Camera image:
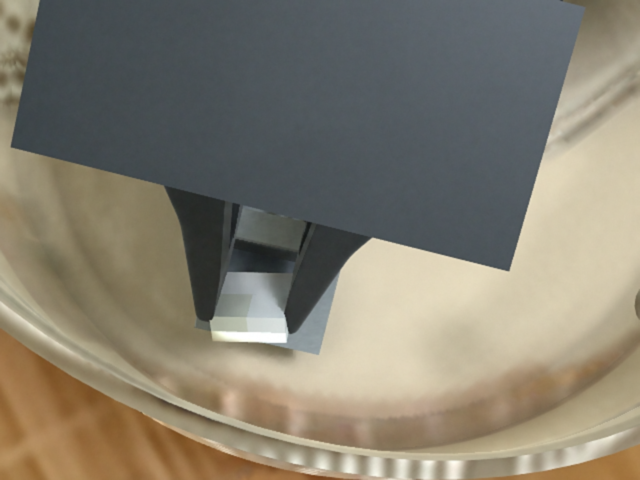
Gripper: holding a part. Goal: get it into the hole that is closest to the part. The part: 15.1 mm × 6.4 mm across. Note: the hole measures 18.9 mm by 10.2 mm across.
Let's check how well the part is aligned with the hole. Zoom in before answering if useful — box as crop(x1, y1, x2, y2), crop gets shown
crop(160, 150, 390, 380)
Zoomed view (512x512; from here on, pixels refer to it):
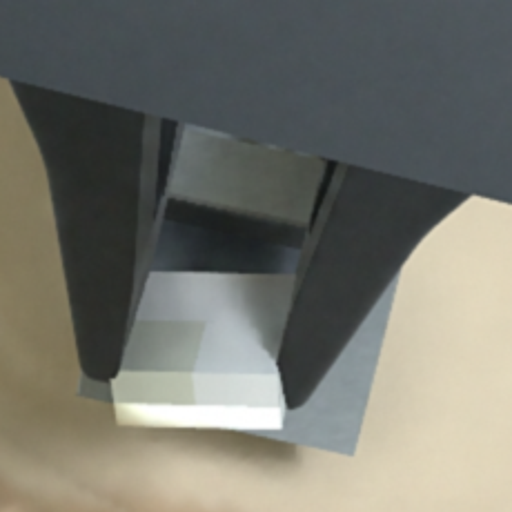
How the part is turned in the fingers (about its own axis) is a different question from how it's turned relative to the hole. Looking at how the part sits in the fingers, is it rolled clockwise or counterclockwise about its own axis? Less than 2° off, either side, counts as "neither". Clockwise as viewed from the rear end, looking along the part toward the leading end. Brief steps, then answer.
Across its leading end, its midline runs from [143, 298] to [300, 301]
Square in the fingers, that would run from [144, 281] to [299, 319]
So it's rolled about 16° counterclockwise
Answer: counterclockwise
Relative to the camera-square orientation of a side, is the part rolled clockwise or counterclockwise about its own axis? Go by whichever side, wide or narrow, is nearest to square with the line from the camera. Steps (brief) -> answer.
Across its leading end, its midline runs from [143, 298] to [300, 301]
Square to the camera, that would run from [144, 280] to [299, 320]
So it's rolled about 17° counterclockwise
Answer: counterclockwise
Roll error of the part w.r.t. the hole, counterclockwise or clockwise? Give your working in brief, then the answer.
Across its leading end, its midline runs from [143, 298] to [300, 301]
Matched to the hole, that would run from [143, 283] to [299, 317]
So it's rolled about 14° counterclockwise
Answer: counterclockwise
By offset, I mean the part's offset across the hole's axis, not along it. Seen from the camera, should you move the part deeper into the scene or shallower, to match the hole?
Deeper
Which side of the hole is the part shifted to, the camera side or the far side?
The camera side, 8.1 mm.
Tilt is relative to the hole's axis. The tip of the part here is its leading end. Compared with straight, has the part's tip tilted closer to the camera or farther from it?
Farther from the camera.
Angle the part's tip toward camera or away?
toward
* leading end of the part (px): [221, 300]
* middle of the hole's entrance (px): [244, 254]
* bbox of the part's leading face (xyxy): [140, 271, 303, 328]
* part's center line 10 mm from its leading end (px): [205, 365]
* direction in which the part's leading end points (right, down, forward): [0.11, -0.56, 0.82]
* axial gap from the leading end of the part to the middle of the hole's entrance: 17.5 mm
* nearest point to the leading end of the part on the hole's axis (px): [215, 365]
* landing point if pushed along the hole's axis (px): [250, 190]
